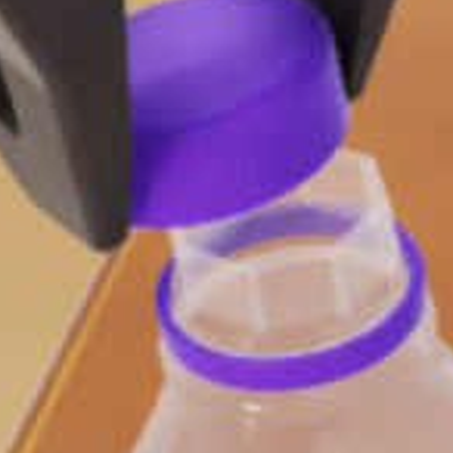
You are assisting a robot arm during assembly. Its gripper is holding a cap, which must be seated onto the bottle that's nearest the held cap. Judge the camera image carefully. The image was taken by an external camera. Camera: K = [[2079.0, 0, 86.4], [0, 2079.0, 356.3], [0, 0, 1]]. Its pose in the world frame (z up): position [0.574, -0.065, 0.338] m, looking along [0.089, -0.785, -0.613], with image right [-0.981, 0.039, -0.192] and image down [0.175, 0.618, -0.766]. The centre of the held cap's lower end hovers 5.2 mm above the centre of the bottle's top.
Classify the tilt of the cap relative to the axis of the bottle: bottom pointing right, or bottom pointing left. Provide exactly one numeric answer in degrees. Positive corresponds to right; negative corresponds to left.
5
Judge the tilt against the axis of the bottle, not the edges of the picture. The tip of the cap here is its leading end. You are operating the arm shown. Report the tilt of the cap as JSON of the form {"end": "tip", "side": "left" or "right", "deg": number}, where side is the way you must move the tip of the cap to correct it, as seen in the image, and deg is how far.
{"end": "tip", "side": "left", "deg": 5}
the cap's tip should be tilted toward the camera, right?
no
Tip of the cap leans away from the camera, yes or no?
No
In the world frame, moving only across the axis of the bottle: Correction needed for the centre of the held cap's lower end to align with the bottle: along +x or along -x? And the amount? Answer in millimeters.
5.5 mm -x
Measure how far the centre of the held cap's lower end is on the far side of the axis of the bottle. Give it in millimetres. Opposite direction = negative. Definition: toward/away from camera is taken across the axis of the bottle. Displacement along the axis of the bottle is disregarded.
4.7
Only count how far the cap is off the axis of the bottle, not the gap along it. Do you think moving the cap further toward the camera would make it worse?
No
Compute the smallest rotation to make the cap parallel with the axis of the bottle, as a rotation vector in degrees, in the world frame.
[-3, -5, 0]
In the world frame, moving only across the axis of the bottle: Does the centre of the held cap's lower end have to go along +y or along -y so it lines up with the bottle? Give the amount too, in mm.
4.7 mm +y
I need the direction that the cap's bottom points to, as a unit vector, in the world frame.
[-0.10, 0.05, -0.99]
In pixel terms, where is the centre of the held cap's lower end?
(211, 147)
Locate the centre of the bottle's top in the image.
(275, 203)
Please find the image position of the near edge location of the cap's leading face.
(222, 221)
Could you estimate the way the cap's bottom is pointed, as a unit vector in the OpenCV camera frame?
[0.29, 0.78, 0.56]
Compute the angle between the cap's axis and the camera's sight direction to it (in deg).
60
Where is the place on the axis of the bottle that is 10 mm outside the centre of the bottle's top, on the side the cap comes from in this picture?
(261, 123)
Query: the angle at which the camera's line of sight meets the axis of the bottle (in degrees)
55
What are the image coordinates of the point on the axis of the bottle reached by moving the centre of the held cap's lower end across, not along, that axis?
(268, 162)
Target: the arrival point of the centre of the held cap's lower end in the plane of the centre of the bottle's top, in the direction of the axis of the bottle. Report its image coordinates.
(219, 188)
